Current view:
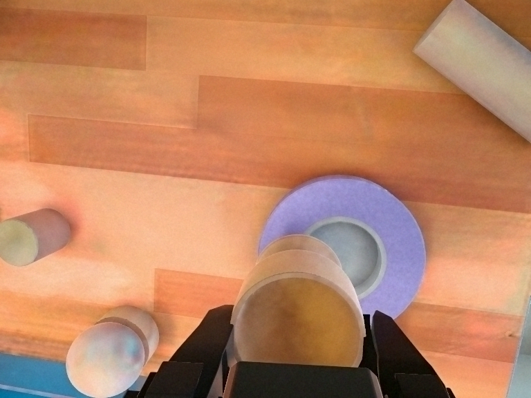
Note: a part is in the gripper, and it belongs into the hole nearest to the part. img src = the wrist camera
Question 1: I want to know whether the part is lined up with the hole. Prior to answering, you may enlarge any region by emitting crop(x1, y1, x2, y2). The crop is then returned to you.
crop(170, 148, 420, 398)
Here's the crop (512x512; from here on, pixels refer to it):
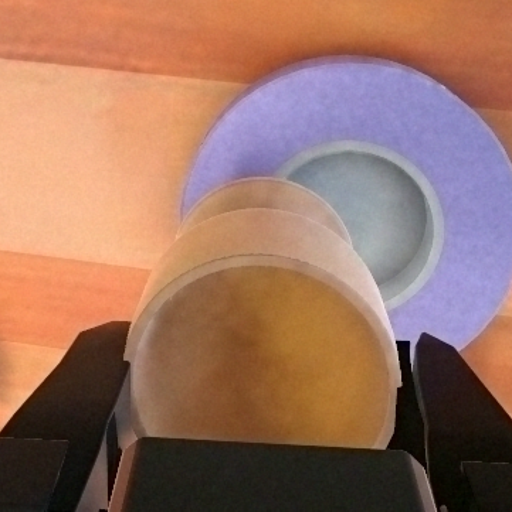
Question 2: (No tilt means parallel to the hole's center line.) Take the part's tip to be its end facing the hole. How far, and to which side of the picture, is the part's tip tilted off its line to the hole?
1.6° to the left
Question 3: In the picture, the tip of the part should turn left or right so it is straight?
right
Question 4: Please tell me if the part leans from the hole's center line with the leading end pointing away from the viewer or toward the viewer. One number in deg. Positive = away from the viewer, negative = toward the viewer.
1.3
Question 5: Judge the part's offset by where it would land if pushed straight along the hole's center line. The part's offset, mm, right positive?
-21.5 mm
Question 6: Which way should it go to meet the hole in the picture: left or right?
Right
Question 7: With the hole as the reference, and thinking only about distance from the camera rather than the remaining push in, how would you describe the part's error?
Closer to the camera than the target
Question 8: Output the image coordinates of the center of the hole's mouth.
(347,231)
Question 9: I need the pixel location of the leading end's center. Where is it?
(262,264)
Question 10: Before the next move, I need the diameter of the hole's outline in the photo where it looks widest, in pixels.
170
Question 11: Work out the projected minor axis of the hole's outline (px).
158
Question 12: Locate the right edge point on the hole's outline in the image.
(433,228)
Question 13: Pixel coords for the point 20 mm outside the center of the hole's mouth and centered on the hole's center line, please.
(353,260)
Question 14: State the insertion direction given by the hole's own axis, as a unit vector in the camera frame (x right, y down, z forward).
[0.12, -0.19, 0.98]
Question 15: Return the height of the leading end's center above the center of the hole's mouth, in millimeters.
25.8
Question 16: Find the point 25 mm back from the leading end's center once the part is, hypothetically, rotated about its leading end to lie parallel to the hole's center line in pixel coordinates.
(257,311)
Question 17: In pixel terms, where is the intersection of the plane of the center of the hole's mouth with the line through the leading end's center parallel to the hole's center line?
(265,226)
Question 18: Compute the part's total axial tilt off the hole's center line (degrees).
2.1
